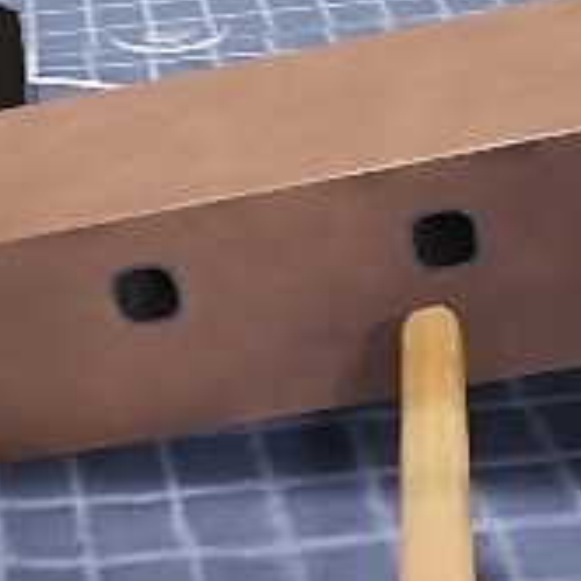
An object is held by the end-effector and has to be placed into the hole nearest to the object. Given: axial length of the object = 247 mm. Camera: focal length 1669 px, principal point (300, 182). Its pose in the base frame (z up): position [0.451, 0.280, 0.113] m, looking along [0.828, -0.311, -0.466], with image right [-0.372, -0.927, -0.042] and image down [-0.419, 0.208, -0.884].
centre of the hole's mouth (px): (444, 239)
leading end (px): (432, 324)
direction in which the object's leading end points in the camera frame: [0.06, -0.45, 0.89]
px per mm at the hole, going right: 7.8
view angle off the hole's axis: 30°
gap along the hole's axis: 15.7 mm
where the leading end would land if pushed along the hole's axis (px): (430, 258)

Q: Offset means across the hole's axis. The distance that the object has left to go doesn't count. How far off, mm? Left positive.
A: 2.0 mm

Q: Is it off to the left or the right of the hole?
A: left

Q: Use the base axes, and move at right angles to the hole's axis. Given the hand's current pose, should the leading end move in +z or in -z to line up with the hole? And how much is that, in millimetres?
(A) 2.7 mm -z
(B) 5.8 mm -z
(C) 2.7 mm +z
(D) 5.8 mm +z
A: C

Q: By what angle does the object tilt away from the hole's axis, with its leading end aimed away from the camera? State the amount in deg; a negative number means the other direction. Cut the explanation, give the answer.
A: 1

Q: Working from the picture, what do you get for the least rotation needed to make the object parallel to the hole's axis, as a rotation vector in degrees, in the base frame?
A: [0, -1, 0]

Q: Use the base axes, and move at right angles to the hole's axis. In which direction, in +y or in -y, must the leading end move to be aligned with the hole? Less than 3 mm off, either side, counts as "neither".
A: neither

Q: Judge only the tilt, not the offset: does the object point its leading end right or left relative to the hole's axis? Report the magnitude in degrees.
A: 0°

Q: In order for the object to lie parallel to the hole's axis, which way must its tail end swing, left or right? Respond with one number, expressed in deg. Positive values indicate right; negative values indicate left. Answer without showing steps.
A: 0

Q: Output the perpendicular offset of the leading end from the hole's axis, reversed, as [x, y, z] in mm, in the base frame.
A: [-0.8, -1.8, 2.7]

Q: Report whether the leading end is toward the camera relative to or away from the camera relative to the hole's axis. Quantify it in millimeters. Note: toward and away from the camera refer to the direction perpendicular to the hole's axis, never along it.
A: away, 2.6 mm
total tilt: 1°
